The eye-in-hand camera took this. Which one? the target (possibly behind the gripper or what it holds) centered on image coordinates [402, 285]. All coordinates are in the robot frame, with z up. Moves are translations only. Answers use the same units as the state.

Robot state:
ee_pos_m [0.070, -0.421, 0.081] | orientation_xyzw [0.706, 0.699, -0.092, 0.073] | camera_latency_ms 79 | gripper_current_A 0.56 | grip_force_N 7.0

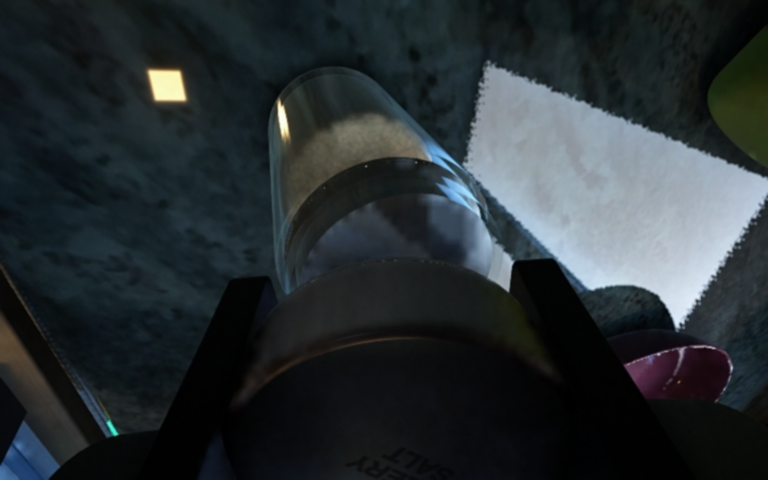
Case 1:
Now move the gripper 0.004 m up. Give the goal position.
[0.070, -0.421, 0.085]

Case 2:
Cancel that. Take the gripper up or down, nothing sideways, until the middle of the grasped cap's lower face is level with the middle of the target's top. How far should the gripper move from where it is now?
[0.000, 0.000, -0.014]
